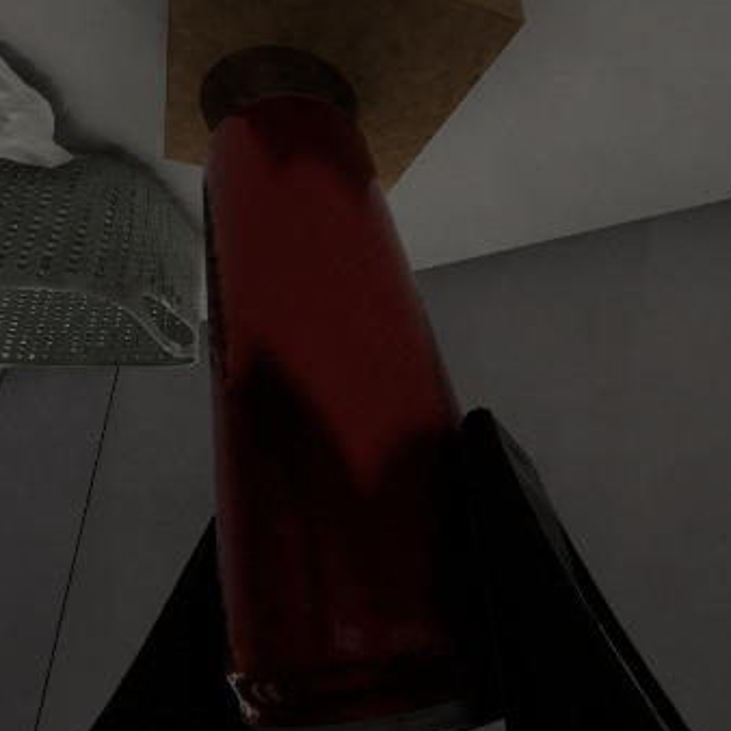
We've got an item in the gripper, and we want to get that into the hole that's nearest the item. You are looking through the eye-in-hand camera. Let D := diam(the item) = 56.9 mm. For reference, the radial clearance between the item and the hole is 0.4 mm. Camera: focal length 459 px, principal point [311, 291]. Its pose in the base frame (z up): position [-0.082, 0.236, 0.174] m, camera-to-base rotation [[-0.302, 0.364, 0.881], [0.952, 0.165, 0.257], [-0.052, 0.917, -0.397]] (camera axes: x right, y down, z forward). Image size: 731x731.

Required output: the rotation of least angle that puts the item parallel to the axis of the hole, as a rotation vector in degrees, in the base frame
[8, 14, 0]

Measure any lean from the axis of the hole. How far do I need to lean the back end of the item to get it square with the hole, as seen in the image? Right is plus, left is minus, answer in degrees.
-10.6°

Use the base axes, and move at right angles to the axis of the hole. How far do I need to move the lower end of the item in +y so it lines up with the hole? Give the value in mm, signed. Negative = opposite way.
-3.0

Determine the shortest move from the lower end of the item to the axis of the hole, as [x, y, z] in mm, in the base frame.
[0.4, -3.0, 0.0]

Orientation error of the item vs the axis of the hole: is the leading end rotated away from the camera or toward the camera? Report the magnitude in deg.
12.2 deg away

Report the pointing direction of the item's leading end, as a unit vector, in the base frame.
[0.24, -0.15, -0.96]
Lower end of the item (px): [283, 155]
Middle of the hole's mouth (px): [279, 115]
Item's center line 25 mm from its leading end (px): [293, 205]
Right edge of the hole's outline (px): [356, 125]
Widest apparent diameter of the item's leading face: 141 px
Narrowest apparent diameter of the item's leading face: 114 px
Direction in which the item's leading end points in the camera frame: [-0.16, -0.82, 0.55]
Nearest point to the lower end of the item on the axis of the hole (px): [275, 153]
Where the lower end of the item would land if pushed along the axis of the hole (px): [287, 116]
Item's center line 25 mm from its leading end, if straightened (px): [278, 215]
